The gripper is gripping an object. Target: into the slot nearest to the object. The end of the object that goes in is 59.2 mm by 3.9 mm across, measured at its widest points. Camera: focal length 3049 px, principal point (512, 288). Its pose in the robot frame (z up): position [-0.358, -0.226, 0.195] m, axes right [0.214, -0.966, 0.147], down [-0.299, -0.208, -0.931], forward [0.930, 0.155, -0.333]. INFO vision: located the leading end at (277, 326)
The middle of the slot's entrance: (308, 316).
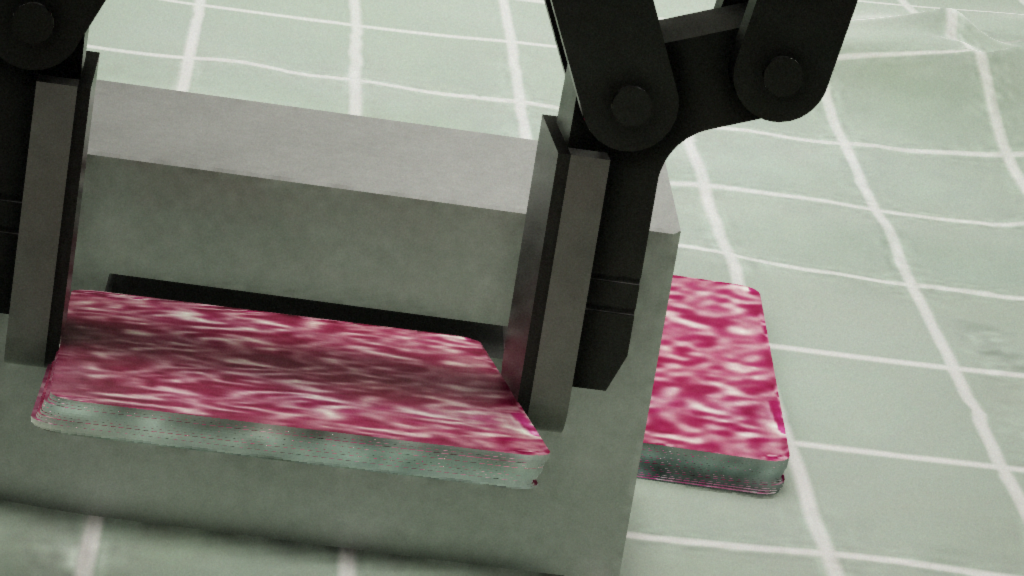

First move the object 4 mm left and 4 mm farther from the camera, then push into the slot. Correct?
Not yet. That move goes the wrong way. Swing the object's tail end 3° left and 12° farther from the camera, pivoting on its leading end. Move the object 4 mm right and 4 mm farther from the camera. Then guide it straight in.
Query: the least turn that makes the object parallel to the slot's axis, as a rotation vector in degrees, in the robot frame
[3, -12, -3]
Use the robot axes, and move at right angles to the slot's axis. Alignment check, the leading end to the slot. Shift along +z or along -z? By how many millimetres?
4 mm -z
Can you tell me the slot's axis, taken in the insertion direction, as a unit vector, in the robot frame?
[0.97, 0.24, 0.00]
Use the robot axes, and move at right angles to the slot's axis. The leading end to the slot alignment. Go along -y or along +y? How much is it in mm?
4 mm -y
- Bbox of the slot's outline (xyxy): [102, 272, 512, 359]
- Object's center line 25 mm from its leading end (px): (281, 355)
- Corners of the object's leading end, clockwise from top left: (83, 288), (466, 336), (462, 363), (80, 315)
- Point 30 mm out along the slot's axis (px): (299, 392)
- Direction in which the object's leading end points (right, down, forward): [-0.10, -0.14, 0.98]
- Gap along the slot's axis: 16 mm
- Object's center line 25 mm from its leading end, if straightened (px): (267, 391)
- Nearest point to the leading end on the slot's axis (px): (304, 354)
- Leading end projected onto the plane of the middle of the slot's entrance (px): (282, 289)
